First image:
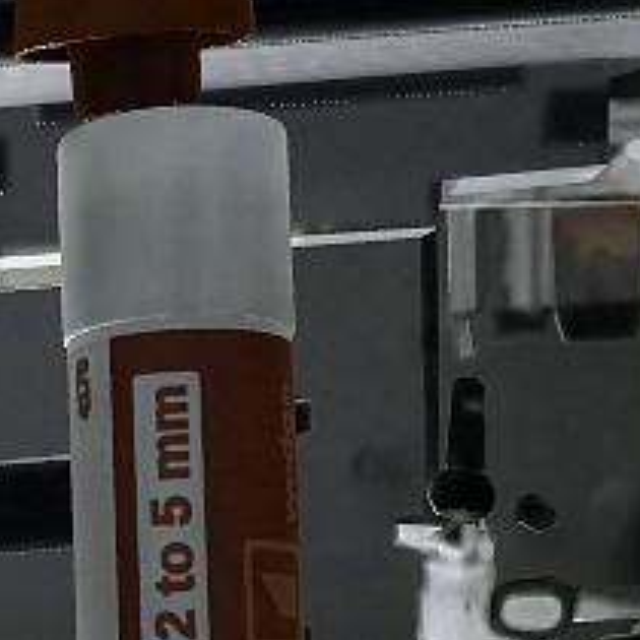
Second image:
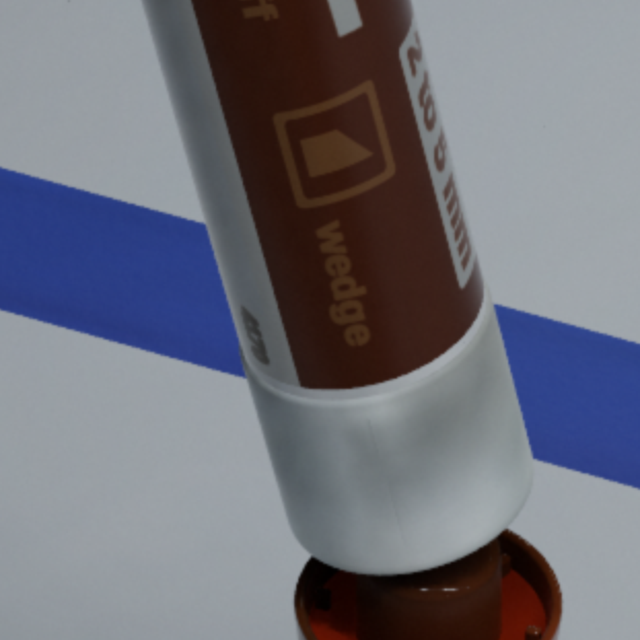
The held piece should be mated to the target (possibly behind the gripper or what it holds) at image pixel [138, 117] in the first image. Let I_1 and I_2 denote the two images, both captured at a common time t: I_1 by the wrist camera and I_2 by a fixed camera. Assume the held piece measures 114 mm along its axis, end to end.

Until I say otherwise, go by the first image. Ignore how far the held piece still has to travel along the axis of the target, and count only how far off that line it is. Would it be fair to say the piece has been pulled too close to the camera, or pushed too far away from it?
pulled
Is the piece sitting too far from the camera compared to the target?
No
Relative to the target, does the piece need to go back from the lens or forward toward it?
Back from the lens, 2 mm.
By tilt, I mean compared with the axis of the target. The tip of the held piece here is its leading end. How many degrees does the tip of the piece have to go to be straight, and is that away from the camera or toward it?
13°, toward the camera
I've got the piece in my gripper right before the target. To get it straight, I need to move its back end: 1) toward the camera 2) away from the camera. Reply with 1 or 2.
2
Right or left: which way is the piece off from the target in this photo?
It's off to the right.
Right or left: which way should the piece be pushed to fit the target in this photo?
It should be pushed to the left.
